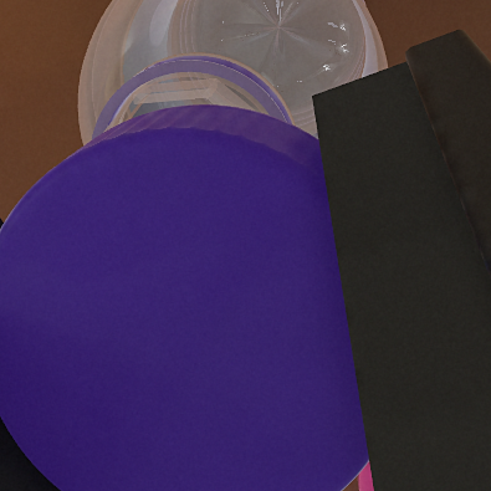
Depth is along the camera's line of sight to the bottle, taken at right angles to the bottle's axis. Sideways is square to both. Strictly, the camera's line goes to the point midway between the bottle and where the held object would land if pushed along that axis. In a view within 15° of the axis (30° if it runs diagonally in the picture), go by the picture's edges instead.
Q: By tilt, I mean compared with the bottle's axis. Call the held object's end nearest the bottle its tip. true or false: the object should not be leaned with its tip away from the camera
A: true
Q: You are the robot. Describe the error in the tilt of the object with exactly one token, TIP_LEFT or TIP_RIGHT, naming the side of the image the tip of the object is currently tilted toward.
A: TIP_RIGHT
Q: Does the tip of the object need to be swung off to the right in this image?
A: No.
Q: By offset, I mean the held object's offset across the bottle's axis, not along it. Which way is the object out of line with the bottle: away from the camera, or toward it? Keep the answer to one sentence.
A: It is out of line toward the camera.
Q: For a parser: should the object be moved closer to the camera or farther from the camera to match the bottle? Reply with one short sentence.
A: It should be moved farther from the camera.
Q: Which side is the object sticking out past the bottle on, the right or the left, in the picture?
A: right
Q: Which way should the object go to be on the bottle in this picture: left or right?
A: left
